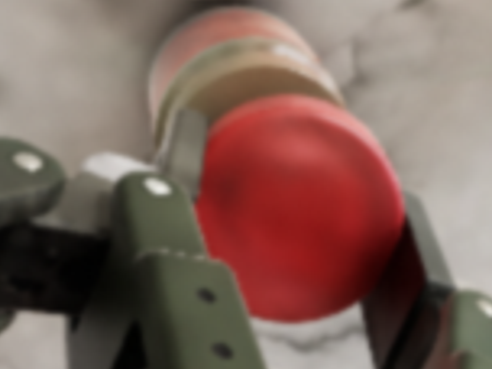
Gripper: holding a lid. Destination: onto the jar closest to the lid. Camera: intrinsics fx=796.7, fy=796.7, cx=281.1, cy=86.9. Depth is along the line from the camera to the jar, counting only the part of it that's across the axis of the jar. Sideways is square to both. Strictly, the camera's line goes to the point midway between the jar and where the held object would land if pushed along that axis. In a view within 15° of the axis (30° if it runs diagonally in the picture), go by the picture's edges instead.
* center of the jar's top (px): [262, 157]
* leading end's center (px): [289, 199]
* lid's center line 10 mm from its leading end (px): [293, 216]
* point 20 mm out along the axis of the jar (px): [283, 199]
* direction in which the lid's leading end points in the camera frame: [-0.07, -0.20, 0.98]
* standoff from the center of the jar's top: 9.0 mm
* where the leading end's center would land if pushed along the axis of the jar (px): [279, 180]

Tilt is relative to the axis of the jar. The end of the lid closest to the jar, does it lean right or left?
It leans right.

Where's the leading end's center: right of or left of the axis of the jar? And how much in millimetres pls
right, 1.1 mm

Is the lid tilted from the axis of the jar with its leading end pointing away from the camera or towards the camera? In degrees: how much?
away, 10°

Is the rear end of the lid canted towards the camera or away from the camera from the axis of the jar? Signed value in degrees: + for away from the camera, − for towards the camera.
-10

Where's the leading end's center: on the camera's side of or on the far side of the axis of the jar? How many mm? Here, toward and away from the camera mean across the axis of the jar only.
far side, 6.7 mm

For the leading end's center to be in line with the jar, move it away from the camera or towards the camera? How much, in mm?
towards, 6.7 mm
